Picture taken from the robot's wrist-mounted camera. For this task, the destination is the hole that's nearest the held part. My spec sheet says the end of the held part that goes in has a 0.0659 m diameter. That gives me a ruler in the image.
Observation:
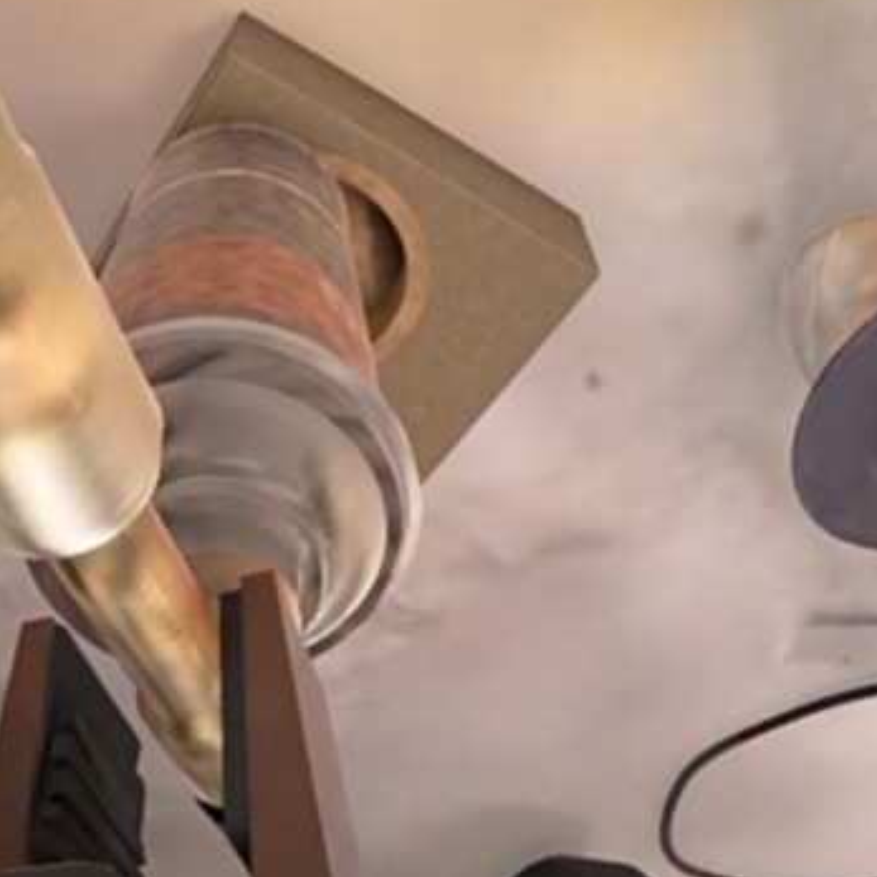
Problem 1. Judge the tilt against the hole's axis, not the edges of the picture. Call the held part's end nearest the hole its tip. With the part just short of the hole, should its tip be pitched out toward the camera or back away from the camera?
Out toward the camera
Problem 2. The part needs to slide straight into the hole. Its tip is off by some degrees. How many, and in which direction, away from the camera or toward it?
10.2 degrees, away from the camera.
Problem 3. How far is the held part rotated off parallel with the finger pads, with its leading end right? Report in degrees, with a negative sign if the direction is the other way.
-0.6
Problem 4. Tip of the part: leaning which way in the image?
Left
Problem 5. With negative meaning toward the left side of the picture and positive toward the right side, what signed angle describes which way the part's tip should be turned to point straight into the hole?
+2.2°
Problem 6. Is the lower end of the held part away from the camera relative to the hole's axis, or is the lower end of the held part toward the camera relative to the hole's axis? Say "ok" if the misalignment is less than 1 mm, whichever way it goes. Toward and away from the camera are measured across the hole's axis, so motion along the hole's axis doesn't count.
toward
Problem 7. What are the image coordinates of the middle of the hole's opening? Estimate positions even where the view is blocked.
(293, 274)
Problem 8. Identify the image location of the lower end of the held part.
(237, 230)
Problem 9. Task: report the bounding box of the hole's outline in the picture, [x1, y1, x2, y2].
[181, 170, 407, 368]
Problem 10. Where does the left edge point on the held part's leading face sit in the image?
(128, 215)
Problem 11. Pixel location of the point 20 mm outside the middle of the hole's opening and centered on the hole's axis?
(290, 306)
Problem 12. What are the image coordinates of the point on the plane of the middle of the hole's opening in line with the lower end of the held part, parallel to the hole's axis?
(239, 221)
